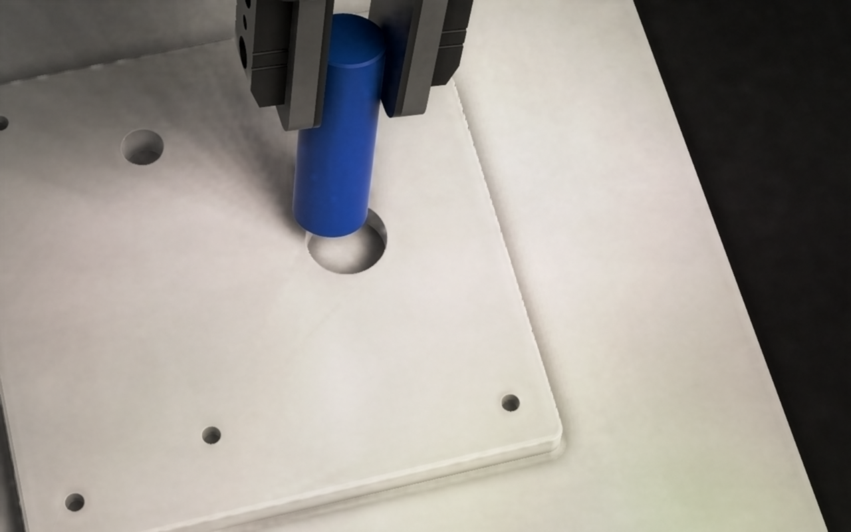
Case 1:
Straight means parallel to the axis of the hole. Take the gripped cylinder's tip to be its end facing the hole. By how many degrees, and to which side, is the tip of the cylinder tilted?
4° to the left

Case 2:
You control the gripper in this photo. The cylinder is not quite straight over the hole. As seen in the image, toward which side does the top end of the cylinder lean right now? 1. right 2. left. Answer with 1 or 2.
1

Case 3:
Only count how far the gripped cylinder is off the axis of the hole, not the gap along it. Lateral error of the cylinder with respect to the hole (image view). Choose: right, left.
Left

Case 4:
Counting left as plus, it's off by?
3.5 mm

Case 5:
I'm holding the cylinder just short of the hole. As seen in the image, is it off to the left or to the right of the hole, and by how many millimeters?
To the left, 3.5 mm

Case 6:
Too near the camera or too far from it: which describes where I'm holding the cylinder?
Too far from it.

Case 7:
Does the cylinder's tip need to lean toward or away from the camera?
It needs to lean away from the camera.

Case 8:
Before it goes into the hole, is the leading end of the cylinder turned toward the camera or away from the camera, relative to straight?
toward

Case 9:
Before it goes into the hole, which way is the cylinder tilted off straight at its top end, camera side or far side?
Far side
